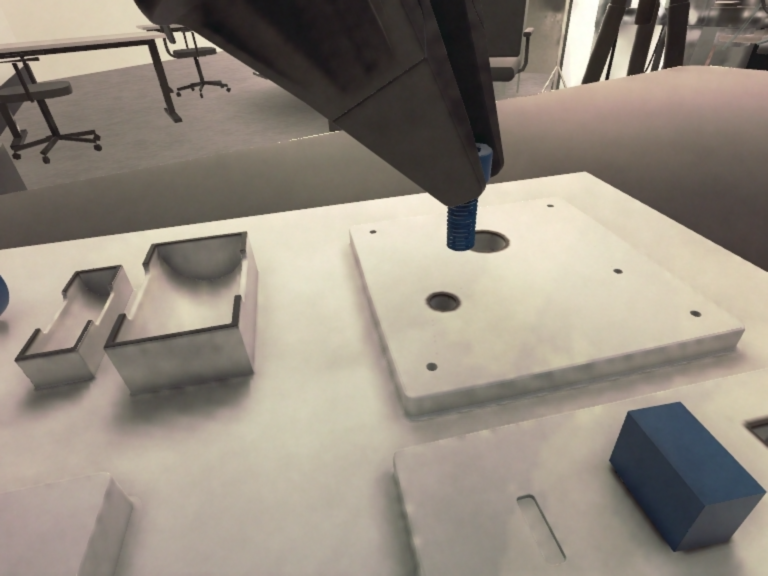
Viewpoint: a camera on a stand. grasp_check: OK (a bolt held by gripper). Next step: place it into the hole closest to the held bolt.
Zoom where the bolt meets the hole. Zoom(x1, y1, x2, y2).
zoom(330, 150, 550, 370)
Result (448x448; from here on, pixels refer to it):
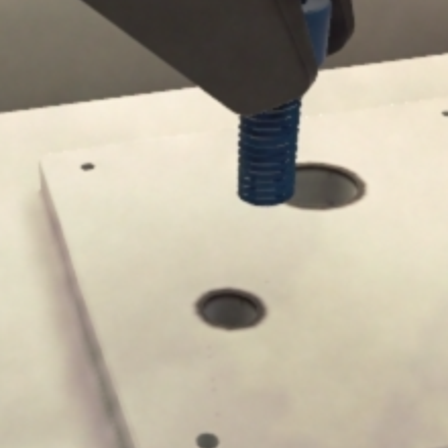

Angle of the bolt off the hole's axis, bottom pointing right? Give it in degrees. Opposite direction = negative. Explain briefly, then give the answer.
Bottom at (265, 194)
10 mm back along its center line: (270, 130)
If it were straight, that would be at (268, 130)
The difference has a component of 1.3 px right
At about 7.43 px/mm, that's 1.3 / 7.43 = 0.2 mm
Its tail end leans asin(0.2 / 10) = 1° that way, so its bottom points left
Answer: -1

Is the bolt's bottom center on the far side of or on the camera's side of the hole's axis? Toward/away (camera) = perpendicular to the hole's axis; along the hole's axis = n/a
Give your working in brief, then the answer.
Bottom at (265, 194), hole at (230, 308)
Gap along the axis ≈ 30.1 mm
Pushed straight in, it lands at (256, 358)
Its miss has a component of 47.9 px towards the camera
Scale that way ≈ 3.63 px/mm
Offset = 47.9 / 3.63 = 13.2 mm
Answer: camera's side

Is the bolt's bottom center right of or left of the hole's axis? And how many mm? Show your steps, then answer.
Bottom at (265, 194), hole at (230, 308)
Gap along the axis ≈ 30.1 mm
Pushed straight in, it lands at (256, 358)
Its miss has a component of 28.4 px right
Scale that way ≈ 6.01 px/mm
Offset = 28.4 / 6.01 = 4.7 mm
Answer: 4.7 mm right

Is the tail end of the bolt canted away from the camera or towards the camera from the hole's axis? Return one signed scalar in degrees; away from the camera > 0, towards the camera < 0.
-1

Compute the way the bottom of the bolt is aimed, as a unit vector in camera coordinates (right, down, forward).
[0.04, 0.82, 0.58]

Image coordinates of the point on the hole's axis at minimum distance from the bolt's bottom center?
(235, 152)
